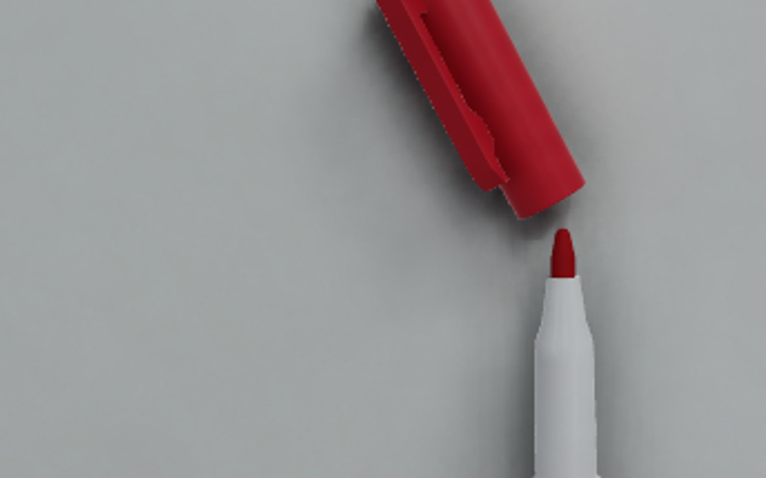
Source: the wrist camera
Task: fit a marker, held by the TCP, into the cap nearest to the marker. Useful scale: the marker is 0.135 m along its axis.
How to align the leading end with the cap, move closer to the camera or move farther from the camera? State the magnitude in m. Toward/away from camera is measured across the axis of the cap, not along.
Unclear from this view: probably between 0.000 m and 0.018 m farther. A closer look or another angle would help.
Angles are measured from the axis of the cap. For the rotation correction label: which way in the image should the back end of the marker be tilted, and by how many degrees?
Right, 28°
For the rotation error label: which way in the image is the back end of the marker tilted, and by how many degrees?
Left, 28°
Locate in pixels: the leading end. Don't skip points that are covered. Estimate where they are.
(562, 227)
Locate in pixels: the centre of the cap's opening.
(553, 201)
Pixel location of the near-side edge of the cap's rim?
(554, 204)
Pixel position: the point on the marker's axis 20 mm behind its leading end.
(564, 372)
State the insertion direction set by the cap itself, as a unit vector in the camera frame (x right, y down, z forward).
[-0.48, -0.87, -0.10]
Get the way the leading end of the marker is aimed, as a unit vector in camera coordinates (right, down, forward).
[-0.01, -0.99, -0.10]
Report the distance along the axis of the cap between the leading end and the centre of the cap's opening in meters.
0.003 m
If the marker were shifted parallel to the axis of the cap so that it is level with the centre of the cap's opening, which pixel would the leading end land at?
(551, 207)
